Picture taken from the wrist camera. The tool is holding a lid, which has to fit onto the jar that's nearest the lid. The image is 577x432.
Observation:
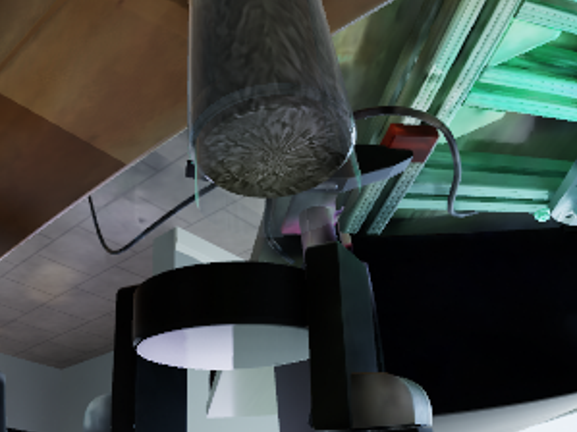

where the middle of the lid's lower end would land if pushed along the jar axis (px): [225, 175]
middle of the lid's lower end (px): [232, 298]
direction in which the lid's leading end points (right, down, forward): [-0.04, -0.89, 0.45]
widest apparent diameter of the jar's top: 149 px
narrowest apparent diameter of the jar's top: 92 px
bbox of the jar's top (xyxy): [199, 104, 348, 198]
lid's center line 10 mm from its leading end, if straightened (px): [234, 339]

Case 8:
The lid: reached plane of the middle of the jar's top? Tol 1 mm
no
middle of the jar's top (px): [274, 156]

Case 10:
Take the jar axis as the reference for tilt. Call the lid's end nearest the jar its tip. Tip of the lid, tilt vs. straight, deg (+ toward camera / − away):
5°

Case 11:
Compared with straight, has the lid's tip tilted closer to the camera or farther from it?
Closer to the camera.

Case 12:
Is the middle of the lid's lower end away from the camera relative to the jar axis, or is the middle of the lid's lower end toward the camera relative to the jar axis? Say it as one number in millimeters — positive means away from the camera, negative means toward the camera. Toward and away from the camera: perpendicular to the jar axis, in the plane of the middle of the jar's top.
6.4
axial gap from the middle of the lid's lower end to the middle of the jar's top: 34.9 mm
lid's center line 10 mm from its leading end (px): [233, 340]
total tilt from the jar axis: 5°
